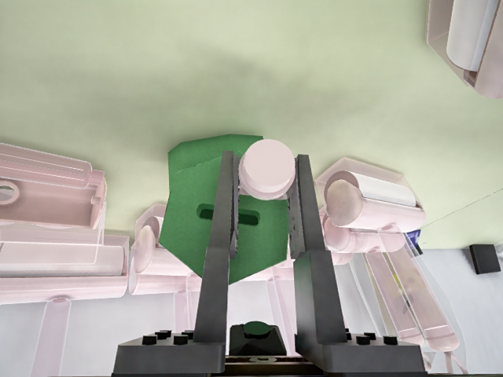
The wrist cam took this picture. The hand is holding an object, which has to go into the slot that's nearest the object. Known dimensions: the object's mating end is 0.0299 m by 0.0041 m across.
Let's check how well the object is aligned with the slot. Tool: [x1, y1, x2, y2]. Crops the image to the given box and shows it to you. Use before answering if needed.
[180, 90, 380, 290]
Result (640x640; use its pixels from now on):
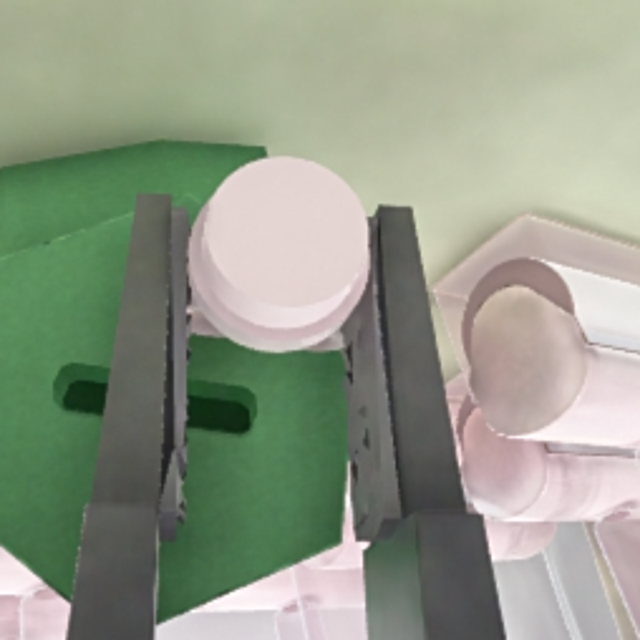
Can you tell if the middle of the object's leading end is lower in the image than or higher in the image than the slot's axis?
higher
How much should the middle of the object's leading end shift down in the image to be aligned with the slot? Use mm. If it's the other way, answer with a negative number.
8.5
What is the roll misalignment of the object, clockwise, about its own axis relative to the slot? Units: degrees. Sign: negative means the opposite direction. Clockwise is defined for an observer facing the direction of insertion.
0
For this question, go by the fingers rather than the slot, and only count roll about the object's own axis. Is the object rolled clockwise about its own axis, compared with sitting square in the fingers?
yes
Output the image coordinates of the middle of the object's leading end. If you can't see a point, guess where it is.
(252, 333)
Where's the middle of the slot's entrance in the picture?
(155, 398)
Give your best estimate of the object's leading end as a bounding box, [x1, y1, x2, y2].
[176, 314, 328, 353]
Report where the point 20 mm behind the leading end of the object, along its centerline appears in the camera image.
(267, 289)
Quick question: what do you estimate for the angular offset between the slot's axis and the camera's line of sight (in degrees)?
12
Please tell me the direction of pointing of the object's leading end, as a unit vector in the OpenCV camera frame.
[-0.07, 0.32, 0.94]
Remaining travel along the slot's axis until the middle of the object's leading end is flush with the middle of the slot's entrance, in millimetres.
Can't tell exactly from nearly end-on: roughly 5 to 20 mm. A look from the side would settle it.
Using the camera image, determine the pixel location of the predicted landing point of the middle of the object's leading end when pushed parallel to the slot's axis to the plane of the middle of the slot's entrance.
(247, 349)
